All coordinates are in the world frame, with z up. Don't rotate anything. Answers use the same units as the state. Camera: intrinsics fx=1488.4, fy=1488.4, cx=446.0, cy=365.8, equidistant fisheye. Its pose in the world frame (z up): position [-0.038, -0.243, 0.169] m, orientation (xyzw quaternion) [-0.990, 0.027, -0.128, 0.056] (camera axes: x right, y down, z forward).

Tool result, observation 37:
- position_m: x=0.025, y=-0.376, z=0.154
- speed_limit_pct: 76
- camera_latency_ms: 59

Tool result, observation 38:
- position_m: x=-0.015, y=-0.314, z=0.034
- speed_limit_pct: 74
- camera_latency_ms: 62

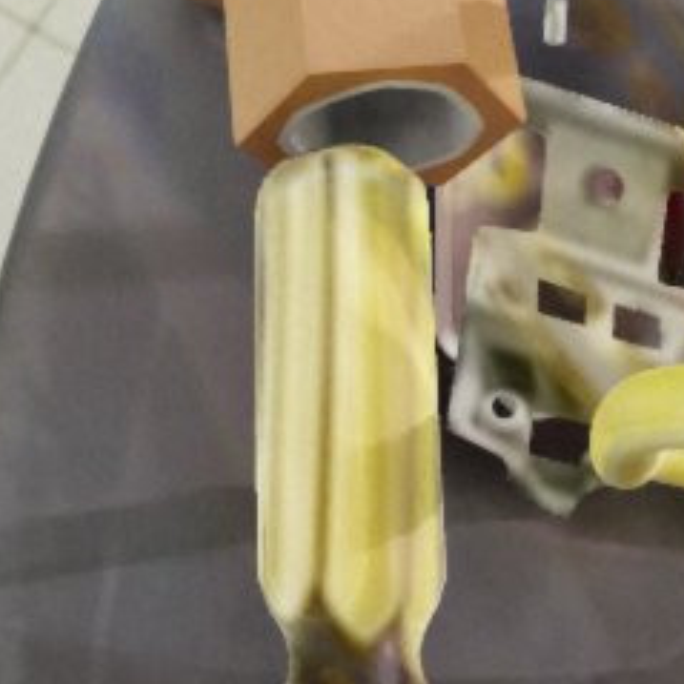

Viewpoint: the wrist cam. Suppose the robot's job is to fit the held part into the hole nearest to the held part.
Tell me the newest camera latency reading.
62 ms
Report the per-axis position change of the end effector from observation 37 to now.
x=-0.040, y=0.062, z=-0.120
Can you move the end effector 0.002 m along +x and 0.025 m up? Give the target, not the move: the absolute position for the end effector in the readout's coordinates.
x=-0.013, y=-0.314, z=0.059
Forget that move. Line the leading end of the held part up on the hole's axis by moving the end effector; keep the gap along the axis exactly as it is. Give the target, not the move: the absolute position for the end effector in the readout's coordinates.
x=-0.010, y=-0.314, z=0.035
